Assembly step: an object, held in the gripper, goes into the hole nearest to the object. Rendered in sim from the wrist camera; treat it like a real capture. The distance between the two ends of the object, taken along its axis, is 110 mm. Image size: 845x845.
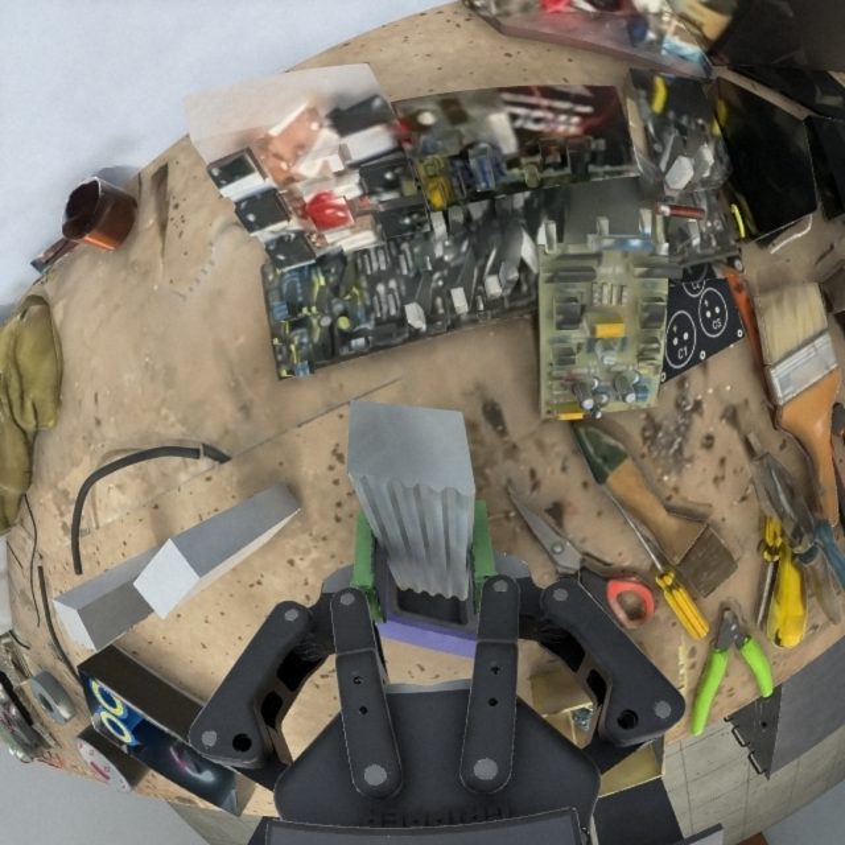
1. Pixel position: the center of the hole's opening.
(430, 592)
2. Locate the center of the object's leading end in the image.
(429, 569)
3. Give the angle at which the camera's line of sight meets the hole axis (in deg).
30
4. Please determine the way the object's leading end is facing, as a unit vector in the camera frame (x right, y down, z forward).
[0.08, 0.62, 0.78]
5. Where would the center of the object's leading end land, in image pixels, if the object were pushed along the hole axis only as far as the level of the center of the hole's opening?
(427, 576)
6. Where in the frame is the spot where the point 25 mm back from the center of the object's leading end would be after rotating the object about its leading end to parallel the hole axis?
(436, 540)
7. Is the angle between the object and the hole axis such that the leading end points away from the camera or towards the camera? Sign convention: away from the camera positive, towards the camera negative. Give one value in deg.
15
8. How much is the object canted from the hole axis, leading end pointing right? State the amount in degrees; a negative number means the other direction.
7
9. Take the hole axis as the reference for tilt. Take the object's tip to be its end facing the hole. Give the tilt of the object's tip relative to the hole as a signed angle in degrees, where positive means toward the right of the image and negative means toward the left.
+7°
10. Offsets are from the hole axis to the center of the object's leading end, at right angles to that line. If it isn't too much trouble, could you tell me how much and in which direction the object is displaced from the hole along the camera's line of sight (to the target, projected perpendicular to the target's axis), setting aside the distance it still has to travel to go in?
9 mm away from the camera
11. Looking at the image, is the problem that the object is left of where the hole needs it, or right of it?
It's left of it.
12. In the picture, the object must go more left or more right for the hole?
More right
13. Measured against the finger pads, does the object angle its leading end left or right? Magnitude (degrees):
0°
